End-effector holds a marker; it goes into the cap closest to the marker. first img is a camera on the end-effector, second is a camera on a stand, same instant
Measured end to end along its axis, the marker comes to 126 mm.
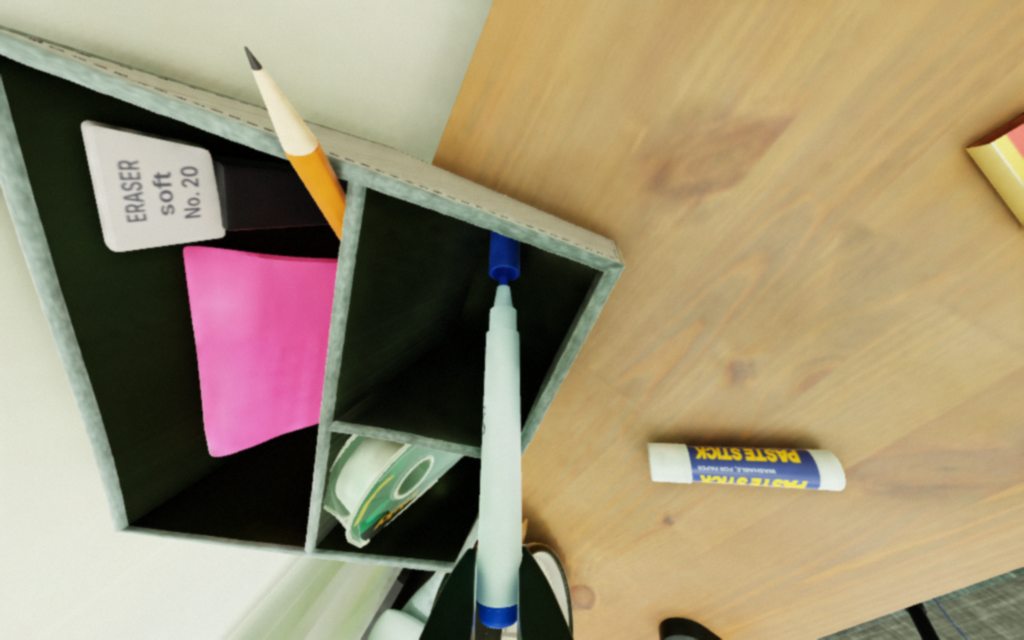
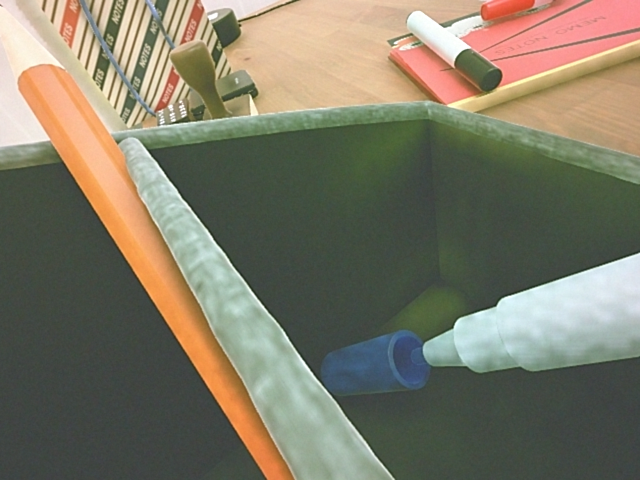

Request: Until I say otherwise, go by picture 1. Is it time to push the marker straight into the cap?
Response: Yes. It's lined up and straight, so guide it straight in.
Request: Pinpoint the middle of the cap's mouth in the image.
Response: [504, 273]
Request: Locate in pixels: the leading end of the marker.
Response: [503, 277]
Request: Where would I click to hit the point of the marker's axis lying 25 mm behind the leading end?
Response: [502, 325]
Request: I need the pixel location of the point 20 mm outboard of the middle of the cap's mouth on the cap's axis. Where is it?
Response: [503, 311]
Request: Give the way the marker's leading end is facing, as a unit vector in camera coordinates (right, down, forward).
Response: [0.00, -0.91, 0.40]
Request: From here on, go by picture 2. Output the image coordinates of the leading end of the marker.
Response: [414, 357]
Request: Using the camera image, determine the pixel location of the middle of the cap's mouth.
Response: [410, 358]
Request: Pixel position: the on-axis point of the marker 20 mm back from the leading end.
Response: [480, 342]
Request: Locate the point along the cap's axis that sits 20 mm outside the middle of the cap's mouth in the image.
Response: [475, 346]
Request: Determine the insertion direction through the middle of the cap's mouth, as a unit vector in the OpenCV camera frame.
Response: [-0.52, 0.39, 0.76]
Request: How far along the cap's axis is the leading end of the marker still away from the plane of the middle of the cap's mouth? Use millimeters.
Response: 1.9 mm
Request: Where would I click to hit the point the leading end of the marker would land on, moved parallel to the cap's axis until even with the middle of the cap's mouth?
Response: [409, 358]
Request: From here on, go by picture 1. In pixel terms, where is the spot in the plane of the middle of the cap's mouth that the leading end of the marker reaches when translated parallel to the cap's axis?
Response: [503, 273]
